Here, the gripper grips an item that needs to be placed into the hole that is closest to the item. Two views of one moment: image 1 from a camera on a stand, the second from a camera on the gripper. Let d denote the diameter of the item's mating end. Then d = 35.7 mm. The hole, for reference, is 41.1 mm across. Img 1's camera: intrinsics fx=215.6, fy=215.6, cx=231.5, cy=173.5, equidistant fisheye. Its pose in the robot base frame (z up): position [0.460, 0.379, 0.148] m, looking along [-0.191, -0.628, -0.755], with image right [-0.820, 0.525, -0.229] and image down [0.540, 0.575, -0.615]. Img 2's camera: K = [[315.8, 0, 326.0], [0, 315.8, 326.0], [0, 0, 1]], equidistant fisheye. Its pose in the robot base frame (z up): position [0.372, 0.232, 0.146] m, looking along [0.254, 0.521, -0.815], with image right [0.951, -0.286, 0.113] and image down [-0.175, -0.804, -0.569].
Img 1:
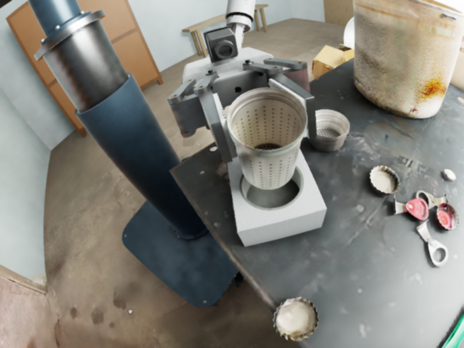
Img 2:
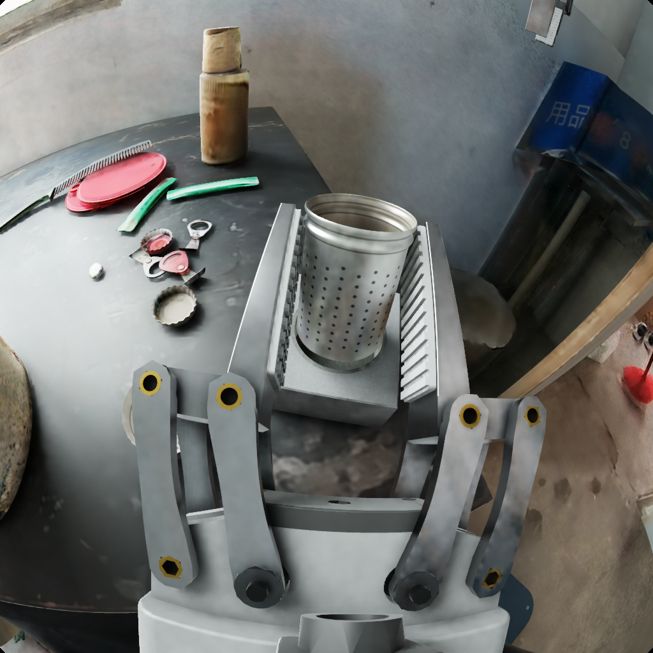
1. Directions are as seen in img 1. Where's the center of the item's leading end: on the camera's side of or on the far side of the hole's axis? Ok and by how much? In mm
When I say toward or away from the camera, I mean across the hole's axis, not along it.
far side, 8 mm

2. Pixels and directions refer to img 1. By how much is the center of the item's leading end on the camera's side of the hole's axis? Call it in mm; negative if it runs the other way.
-8

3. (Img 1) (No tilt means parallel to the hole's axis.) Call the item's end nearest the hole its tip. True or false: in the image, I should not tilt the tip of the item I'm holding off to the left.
True

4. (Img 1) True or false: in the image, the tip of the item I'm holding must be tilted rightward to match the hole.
True

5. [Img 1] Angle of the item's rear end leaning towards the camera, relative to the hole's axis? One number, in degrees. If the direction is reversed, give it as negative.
15

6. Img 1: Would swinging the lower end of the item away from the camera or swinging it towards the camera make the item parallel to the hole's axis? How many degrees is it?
towards, 15 degrees
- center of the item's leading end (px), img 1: [268, 165]
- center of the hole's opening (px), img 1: [271, 181]
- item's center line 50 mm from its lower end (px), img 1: [266, 120]
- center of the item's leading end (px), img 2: [339, 333]
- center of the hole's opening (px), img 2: [339, 329]
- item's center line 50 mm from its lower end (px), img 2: [360, 220]
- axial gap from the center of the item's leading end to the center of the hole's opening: 8 mm
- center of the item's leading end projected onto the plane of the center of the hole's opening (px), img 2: [336, 343]
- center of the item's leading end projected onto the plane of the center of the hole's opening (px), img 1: [269, 173]

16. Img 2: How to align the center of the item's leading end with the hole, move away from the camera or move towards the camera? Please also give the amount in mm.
away, 8 mm
